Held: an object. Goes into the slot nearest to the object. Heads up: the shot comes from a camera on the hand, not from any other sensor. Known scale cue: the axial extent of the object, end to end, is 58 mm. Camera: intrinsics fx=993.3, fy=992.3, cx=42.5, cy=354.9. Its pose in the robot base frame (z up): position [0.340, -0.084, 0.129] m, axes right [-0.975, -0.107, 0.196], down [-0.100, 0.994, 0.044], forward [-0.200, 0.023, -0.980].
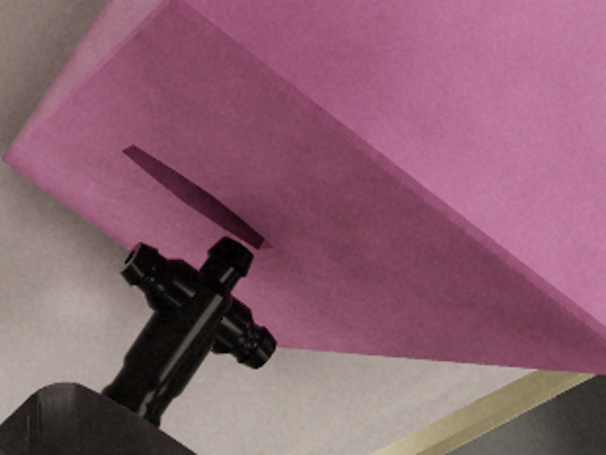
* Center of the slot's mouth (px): [197, 199]
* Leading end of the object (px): [237, 247]
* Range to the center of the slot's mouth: 12.7 cm
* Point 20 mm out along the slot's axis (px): [112, 332]
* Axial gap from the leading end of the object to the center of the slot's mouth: 3 mm
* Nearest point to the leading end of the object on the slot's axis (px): [185, 219]
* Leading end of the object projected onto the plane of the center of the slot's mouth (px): [250, 226]

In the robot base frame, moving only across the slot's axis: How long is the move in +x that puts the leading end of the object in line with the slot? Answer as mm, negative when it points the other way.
6

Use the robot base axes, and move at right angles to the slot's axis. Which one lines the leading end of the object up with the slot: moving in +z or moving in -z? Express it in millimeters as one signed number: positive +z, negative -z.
-4

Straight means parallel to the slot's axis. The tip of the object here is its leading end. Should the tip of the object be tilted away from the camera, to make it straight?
Yes

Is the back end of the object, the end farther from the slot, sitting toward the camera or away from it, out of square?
Away from it

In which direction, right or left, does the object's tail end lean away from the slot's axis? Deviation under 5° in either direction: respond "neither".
neither

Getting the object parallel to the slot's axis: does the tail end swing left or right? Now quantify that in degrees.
1° right

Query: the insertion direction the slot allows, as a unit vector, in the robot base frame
[-0.46, -0.89, 0.00]

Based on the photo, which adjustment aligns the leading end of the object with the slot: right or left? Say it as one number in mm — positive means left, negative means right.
7

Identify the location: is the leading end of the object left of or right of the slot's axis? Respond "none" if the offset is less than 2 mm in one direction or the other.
Right

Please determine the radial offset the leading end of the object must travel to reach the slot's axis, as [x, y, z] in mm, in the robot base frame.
[5.9, -3.0, -3.7]

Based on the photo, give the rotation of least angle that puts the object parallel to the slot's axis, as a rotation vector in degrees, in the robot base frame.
[2, -1, 1]
